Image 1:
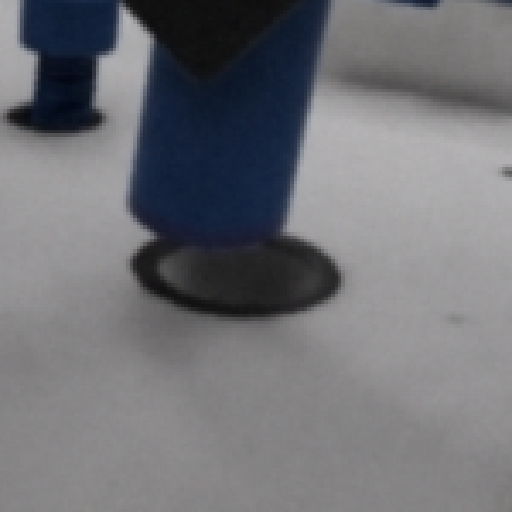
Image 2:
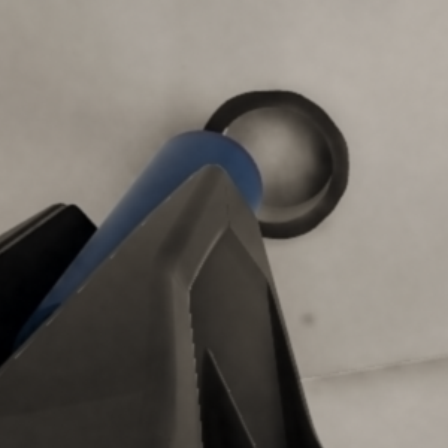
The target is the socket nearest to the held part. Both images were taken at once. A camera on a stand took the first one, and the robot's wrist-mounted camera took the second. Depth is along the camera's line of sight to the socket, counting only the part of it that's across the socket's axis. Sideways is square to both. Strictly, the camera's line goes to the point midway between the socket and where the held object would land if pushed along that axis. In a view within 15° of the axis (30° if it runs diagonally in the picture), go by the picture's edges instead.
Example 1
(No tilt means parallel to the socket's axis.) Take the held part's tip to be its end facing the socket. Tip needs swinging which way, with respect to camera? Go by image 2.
Away from the camera.
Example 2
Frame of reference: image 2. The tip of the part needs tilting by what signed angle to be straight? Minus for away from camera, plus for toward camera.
-6°
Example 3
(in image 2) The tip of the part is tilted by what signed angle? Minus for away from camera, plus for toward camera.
+6°
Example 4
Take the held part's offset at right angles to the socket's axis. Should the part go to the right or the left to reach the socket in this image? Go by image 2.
The right
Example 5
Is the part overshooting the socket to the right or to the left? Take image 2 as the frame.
left
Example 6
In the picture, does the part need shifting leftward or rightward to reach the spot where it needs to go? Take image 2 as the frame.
It needs shifting rightward.
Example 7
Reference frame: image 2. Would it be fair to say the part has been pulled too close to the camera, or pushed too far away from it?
pushed
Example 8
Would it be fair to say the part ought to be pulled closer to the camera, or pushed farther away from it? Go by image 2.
pulled
